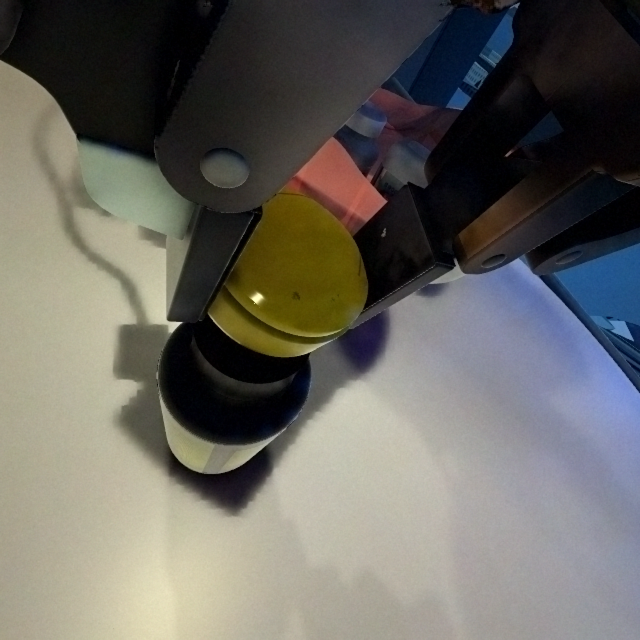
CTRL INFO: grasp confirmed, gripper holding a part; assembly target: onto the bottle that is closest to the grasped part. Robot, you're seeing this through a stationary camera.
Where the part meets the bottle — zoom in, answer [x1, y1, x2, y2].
[100, 180, 390, 470]
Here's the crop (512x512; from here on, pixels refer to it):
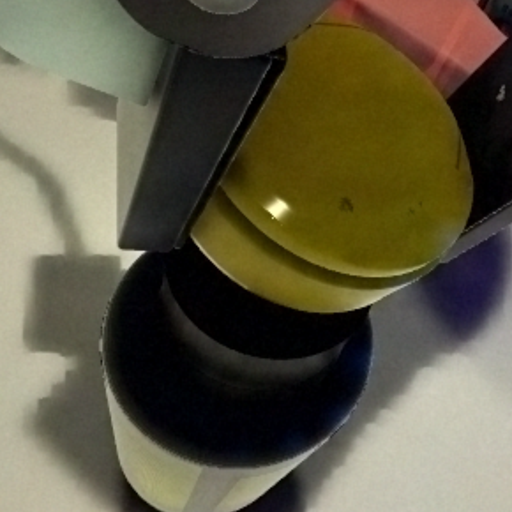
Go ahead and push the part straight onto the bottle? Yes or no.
No. Swing the part's top 10° left and 3° farther from the camera, pivoting on its lower end. Shift the part 8.9 mm closer to the camera. Then slide it straight on.
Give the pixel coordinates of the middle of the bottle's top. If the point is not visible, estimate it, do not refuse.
x=279, y=258
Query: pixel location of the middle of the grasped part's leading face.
x=310, y=183
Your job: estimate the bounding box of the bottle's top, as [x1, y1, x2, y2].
[163, 175, 377, 360]
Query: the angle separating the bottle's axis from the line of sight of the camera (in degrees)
33
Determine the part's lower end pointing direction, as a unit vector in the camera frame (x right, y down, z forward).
[-0.52, 0.40, 0.75]
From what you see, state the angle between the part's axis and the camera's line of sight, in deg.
40
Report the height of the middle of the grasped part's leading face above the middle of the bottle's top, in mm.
8.2
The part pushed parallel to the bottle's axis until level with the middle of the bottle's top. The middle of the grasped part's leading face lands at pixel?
x=297, y=215
